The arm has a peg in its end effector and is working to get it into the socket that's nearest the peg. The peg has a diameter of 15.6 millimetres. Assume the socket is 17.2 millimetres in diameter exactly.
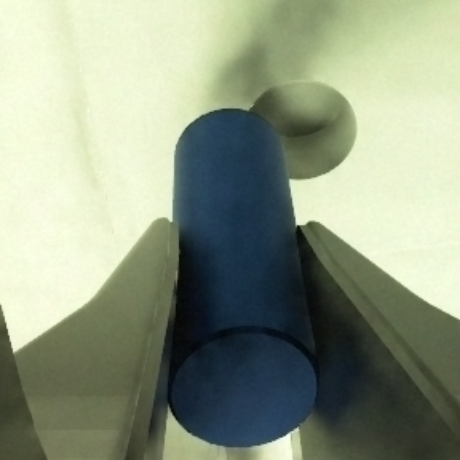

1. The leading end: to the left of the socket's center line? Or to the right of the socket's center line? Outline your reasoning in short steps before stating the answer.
Leading end at (229, 155), socket at (300, 131)
Gap along the axis ≈ 10.1 mm
Pushed straight in, it lands at (228, 121)
Its miss has a component of 71.0 px left
Scale that way ≈ 6.58 px/mm
Offset = 71.0 / 6.58 = 10.8 mm
So: Left
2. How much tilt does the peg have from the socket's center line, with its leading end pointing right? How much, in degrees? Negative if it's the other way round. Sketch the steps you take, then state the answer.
Leading end at (229, 155)
30 mm back along its center line: (237, 279)
If it were straight, that would be at (232, 284)
The difference has a component of 5.4 px right
At about 8.56 px/mm, that's 5.4 / 8.56 = 0.6 mm
Its back end leans asin(0.6 / 30) = 1° that way, so its leading end points left
So: -1
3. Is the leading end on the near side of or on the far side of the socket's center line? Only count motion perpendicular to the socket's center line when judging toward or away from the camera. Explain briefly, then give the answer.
Leading end at (229, 155), socket at (300, 131)
Gap along the axis ≈ 10.1 mm
Pushed straight in, it lands at (228, 121)
Its miss has a component of 15.7 px to the near side
Scale that way ≈ 5.76 px/mm
Offset = 15.7 / 5.76 = 2.7 mm
So: Near side
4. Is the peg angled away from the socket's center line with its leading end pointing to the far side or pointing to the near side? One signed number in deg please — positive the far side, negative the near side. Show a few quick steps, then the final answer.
Leading end at (229, 155)
30 mm back along its center line: (237, 279)
If it were straight, that would be at (232, 284)
The difference has a component of 3.9 px to the near side
At about 6.95 px/mm, that's 3.9 / 6.95 = 0.6 mm
Its back end leans asin(0.6 / 30) = 1° that way, so its leading end points to the far side
So: +1
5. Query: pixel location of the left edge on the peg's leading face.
(174, 161)
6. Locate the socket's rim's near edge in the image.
(297, 80)
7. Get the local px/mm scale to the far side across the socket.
5.7
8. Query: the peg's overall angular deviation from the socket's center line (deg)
2
